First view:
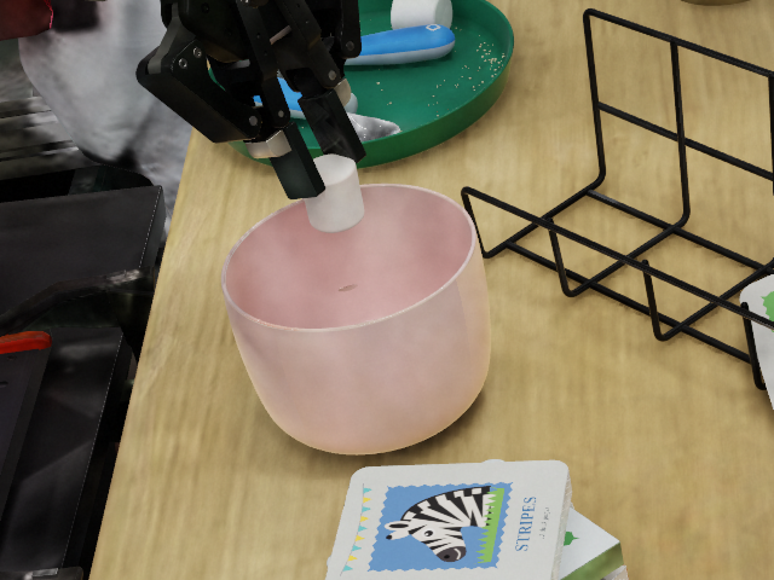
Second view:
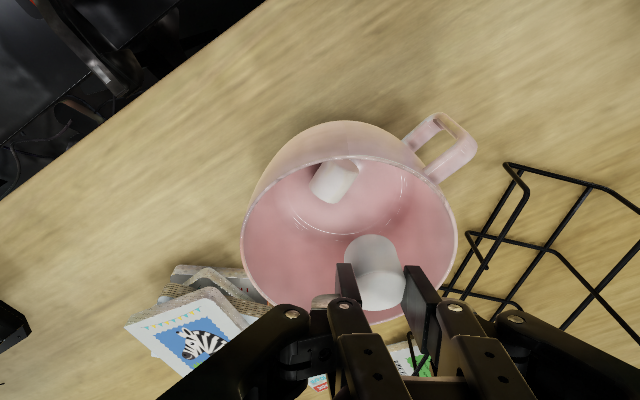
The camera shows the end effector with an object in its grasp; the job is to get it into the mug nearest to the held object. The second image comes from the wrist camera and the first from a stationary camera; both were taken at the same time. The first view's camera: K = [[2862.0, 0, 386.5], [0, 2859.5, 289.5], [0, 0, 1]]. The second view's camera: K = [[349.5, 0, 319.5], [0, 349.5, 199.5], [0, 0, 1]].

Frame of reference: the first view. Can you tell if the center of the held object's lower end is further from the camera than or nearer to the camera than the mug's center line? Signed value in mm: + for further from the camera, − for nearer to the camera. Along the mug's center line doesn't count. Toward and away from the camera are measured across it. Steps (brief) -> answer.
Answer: The first view: leading end at (337, 220), mug at (349, 261)
The second view: leading end at (368, 252), mug at (347, 251)
Let g be the gap along the axis, d the offset away from the first view's camera, and s the offset to the right in the first view
s ≈ -1.2 mm
In the first view it looks 20.8 mm out along the axis: 0.84 g + 0.54 d = 20.8
In the second view it looks 1.4 mm out along the axis: 0.63 g - 0.47 d + 0.62 s = 1.4
Solving: g = 14.9 mm, d = 15.4 mm
Answer: 15.4
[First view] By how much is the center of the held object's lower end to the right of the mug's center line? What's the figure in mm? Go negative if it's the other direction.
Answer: -1.2
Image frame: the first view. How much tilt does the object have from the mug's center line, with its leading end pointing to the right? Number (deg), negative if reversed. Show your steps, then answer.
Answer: Leading end at (337, 220)
20 mm back along its center line: (330, 185)
If it were straight, that would be at (329, 185)
The difference has a component of 1.2 px to the right
At about 2.08 px/mm, that's 1.2 / 2.08 = 0.6 mm
Its tail end leans asin(0.6 / 20) = 2° that way, so its leading end points to the left
Answer: -2
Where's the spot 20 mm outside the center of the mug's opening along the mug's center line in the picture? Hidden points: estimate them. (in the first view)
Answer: (341, 227)
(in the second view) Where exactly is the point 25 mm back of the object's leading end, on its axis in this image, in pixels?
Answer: (376, 286)
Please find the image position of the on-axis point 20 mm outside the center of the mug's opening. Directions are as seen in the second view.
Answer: (349, 274)
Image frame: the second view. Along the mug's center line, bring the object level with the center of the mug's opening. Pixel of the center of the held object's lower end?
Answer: (366, 235)
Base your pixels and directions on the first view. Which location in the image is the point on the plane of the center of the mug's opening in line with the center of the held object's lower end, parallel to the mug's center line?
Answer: (343, 245)
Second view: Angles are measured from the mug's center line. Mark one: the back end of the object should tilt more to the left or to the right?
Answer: left
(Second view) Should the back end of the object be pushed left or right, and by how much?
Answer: Left, 2°
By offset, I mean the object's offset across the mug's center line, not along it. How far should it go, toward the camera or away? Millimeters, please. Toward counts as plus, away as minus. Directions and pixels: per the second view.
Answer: -9.8 mm
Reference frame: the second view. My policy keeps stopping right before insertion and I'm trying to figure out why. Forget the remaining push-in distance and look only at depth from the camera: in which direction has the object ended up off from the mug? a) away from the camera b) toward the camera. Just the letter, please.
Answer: b
